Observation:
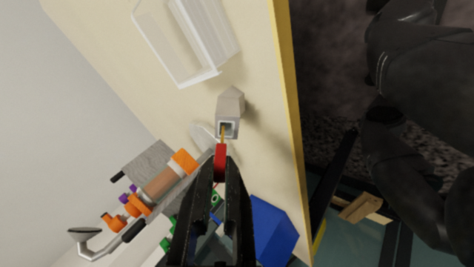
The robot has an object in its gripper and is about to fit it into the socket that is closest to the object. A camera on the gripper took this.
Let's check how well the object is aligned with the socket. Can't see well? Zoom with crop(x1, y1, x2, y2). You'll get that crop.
crop(170, 80, 270, 180)
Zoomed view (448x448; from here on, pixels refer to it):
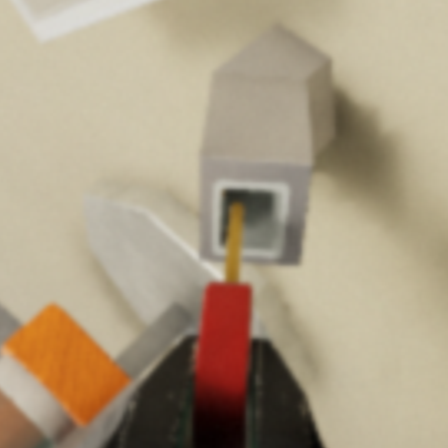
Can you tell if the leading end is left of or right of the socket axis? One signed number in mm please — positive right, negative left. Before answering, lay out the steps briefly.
Leading end at (237, 214), socket at (249, 220)
Gap along the axis ≈ 0.9 mm
Pushed straight in, it lands at (237, 211)
Its miss has a component of 12.7 px left
Scale that way ≈ 4.23 px/mm
Offset = 12.7 / 4.23 = 3.0 mm
So: -3.0
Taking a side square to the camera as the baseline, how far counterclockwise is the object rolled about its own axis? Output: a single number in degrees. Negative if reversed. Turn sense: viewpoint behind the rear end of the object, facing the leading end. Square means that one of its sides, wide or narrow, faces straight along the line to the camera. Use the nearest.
3
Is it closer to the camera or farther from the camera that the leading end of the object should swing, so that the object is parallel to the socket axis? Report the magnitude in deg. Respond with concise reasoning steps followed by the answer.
If it were straight, the object would be seen about 37° from end-on
It's seen about 40° from end-on
Its rear end leans 40 - 37 = 3° farther from the camera, so its leading end points closer to the camera
So: 3° farther
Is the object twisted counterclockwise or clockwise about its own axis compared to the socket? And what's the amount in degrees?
2° counterclockwise
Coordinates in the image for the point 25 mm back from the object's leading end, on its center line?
(231, 290)
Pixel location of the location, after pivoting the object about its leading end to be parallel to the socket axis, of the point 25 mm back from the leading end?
(232, 287)
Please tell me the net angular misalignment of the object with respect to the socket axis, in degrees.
3
